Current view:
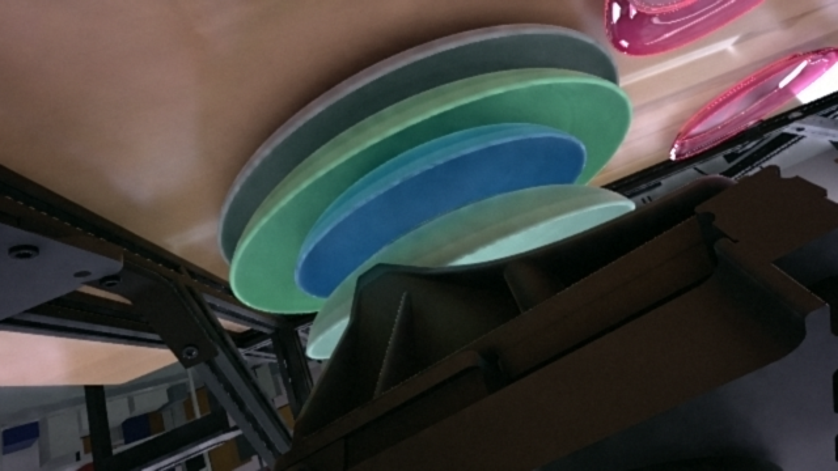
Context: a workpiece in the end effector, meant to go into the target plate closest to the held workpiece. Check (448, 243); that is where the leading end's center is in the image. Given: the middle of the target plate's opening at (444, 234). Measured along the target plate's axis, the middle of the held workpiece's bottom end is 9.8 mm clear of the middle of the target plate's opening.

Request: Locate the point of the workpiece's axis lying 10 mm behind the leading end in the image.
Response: (454, 257)
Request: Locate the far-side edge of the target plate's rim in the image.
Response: (458, 262)
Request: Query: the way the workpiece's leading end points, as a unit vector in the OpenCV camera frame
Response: [-0.39, -0.87, 0.31]
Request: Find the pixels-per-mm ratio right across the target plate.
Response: 1.5
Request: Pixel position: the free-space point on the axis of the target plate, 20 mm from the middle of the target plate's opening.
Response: (457, 260)
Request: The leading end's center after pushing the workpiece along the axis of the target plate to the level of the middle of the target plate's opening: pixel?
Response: (441, 229)
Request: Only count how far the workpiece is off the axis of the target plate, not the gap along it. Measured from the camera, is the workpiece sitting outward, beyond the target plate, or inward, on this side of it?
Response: Inward
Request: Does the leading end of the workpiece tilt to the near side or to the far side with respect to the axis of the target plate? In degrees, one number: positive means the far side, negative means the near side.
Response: -0.3
